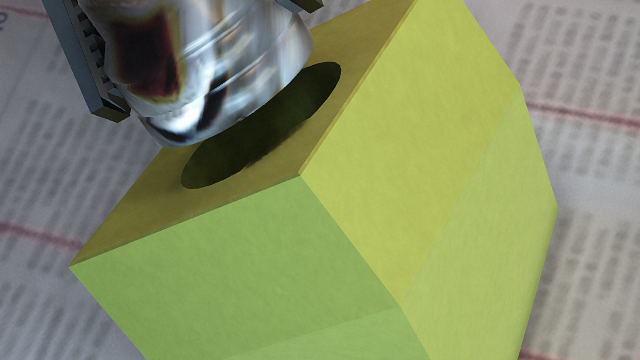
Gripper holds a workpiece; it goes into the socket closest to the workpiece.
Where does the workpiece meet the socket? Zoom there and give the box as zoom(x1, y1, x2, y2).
zoom(110, 0, 410, 300)
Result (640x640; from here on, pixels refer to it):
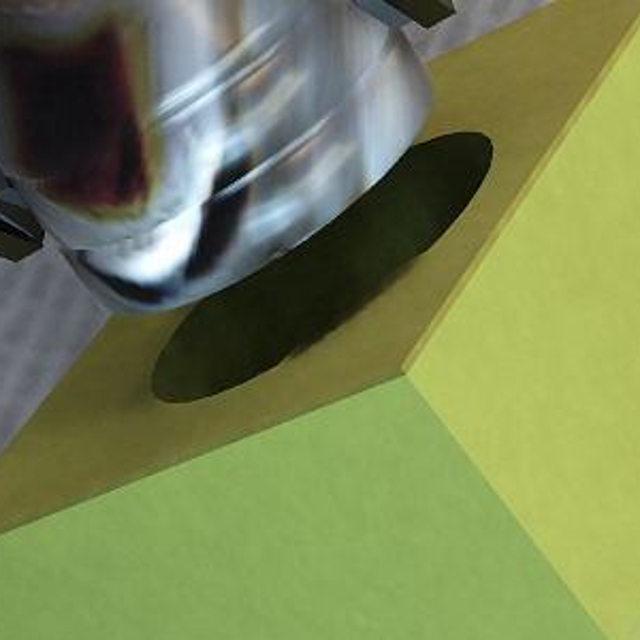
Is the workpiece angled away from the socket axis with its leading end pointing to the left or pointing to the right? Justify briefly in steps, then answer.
Leading end at (268,194)
20 mm back along its center line: (163,42)
If it were straight, that would be at (154,46)
The difference has a component of 9.3 px to the right
At about 9.61 px/mm, that's 9.3 / 9.61 = 1.0 mm
Its tail end leans asin(1.0 / 20) = 3° that way, so its leading end points to the left
=> left
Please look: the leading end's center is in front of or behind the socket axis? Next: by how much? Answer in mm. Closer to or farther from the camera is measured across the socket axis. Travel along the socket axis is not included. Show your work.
Leading end at (268,194), socket at (319,264)
Gap along the axis ≈ 9.3 mm
Pushed straight in, it lands at (319,262)
Its miss has a component of 2.0 px away from the viewer
Scale that way ≈ 2.51 px/mm
Offset = 2.0 / 2.51 = 0.8 mm
=> 0.8 mm behind
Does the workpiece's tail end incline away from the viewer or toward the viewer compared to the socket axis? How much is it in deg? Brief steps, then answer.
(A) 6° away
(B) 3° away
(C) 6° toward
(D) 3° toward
If it were straight, the workpiece would be seen about 76° from end-on
It's seen about 73° from end-on
Its tail end leans 76 - 73 = 3° toward the viewer, so its leading end points away from the viewer
=> D
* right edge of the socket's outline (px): (487,136)
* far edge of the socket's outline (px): (287,222)
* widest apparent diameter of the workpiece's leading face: 403 px
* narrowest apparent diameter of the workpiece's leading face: 116 px
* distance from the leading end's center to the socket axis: 0.8 mm
